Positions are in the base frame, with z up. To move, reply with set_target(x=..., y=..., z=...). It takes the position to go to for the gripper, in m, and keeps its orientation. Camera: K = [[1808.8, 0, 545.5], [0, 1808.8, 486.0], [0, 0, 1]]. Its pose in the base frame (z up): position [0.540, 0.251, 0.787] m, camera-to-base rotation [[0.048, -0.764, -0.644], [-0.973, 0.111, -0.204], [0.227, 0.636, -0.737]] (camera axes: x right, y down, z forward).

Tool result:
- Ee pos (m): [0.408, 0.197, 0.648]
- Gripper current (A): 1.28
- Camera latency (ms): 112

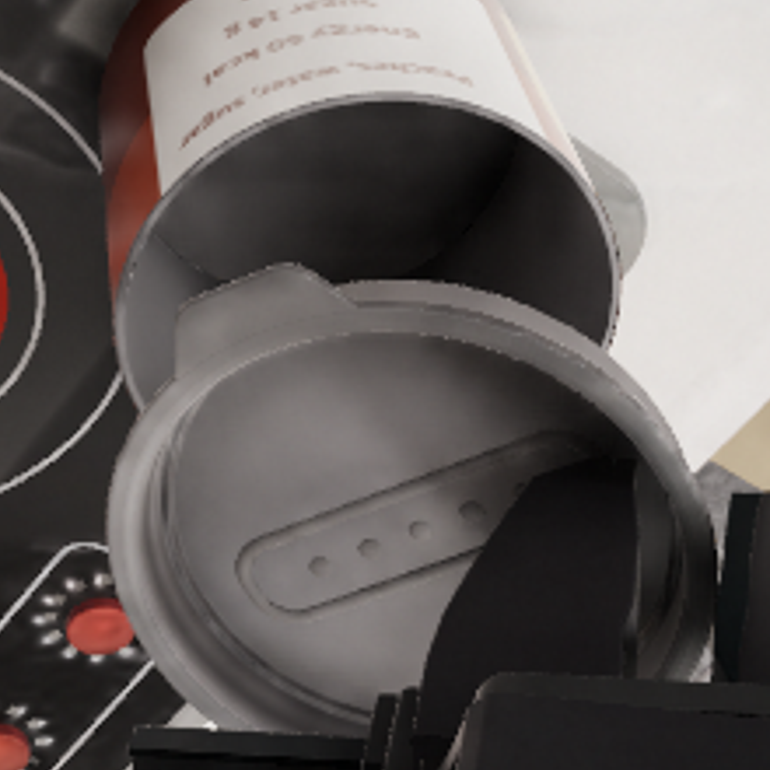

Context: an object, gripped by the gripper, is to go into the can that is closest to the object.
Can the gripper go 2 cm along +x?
set_target(x=0.428, y=0.197, z=0.648)
